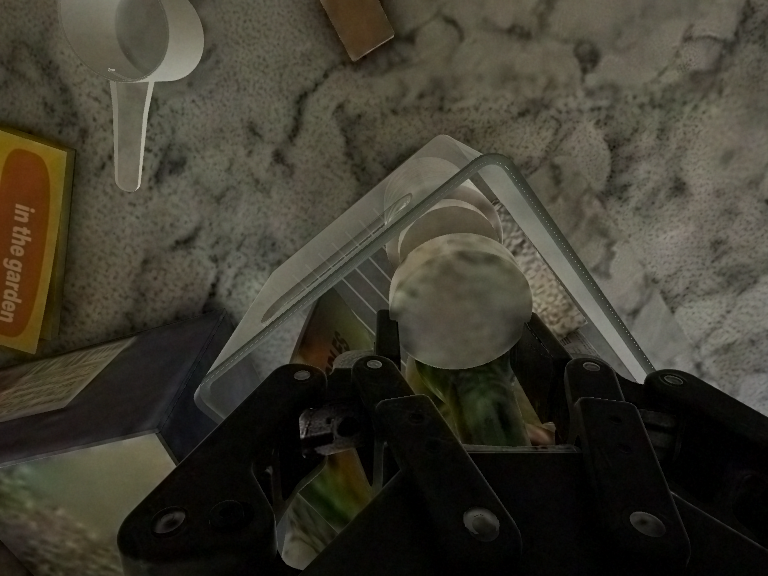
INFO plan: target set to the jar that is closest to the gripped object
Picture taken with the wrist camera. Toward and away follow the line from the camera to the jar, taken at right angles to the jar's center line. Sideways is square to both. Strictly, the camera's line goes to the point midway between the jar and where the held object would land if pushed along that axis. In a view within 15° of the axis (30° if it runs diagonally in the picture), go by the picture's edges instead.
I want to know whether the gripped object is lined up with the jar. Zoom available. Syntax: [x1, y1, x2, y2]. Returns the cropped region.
[310, 150, 530, 370]
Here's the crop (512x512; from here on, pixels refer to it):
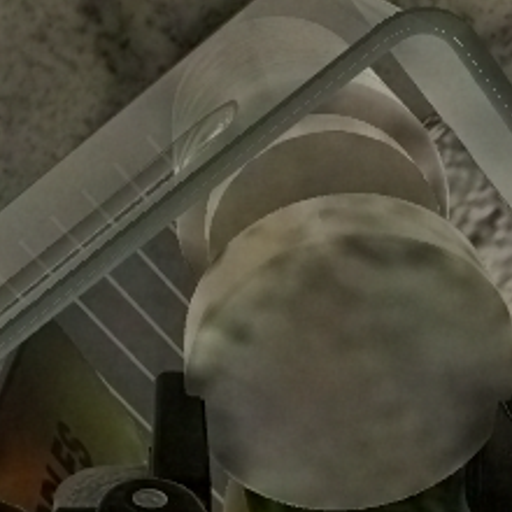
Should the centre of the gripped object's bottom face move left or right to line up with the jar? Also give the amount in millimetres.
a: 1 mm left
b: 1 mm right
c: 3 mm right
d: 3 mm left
c
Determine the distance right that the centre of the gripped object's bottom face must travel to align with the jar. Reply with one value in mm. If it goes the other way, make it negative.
3
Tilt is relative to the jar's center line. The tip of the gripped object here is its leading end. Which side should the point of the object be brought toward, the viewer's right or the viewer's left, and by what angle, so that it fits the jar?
The viewer's left, 3°
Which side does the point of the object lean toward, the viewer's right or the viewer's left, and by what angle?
The viewer's right, 3°
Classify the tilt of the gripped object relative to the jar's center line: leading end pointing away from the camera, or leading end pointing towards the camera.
towards
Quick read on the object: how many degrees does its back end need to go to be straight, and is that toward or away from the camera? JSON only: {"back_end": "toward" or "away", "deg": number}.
{"back_end": "toward", "deg": 6}
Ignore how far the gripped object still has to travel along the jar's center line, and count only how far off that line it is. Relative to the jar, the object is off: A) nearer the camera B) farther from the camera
B
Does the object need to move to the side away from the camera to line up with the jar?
No
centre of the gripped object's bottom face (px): [339, 334]
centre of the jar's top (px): [325, 246]
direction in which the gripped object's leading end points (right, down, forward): [-0.01, -0.50, 0.87]
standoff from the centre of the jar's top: 29 mm
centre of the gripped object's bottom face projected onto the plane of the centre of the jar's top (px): [314, 266]
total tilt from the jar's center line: 6°
